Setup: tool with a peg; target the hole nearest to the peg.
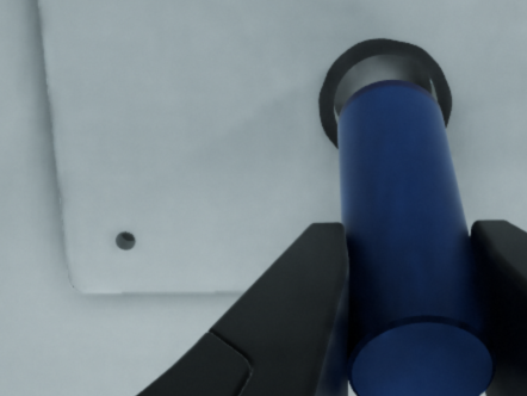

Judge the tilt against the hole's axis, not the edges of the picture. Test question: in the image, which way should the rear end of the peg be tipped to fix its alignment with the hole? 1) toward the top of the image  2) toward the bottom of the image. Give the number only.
1
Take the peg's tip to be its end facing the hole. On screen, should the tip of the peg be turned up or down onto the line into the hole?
down
